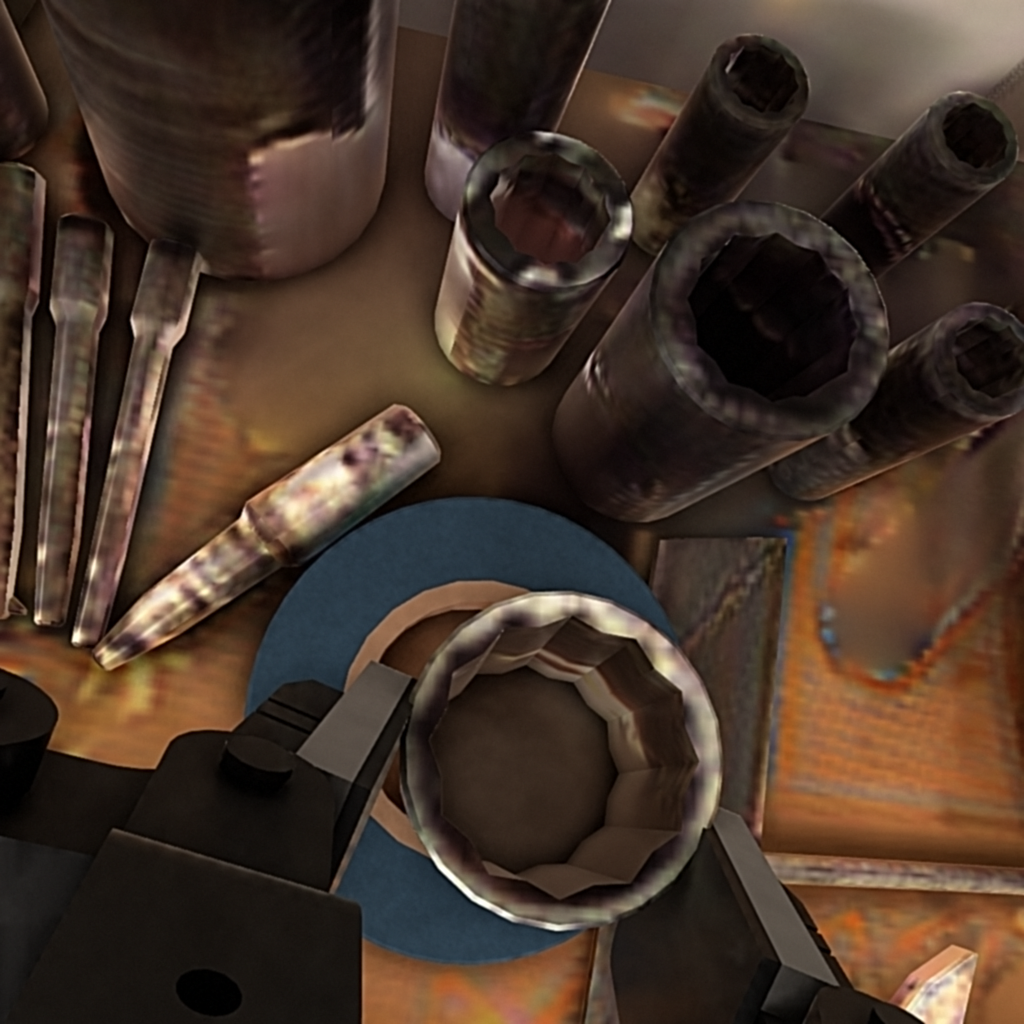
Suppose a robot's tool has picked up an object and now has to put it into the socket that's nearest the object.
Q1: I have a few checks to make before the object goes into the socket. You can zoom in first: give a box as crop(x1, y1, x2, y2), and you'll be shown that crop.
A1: crop(250, 484, 790, 1024)
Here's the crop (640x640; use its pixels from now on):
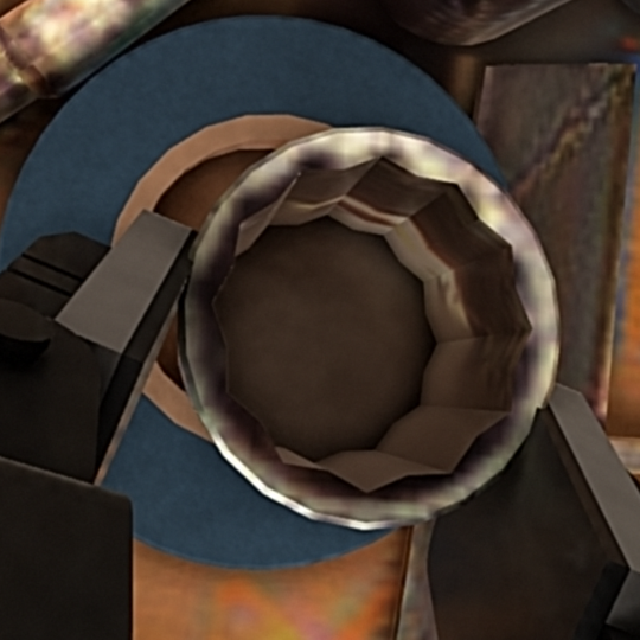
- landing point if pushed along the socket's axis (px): [303, 336]
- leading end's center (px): [309, 338]
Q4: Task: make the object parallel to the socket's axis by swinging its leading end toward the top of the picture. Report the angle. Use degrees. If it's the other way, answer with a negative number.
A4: 6
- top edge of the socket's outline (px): [274, 138]
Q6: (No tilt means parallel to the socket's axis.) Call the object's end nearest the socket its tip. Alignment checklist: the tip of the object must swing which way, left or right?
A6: left
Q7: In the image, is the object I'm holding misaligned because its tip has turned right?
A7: Yes
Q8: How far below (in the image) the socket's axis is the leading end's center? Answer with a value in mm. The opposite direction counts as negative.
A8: 7
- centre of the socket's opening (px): [273, 277]
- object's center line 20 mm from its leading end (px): [336, 329]
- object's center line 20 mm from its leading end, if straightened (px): [347, 348]
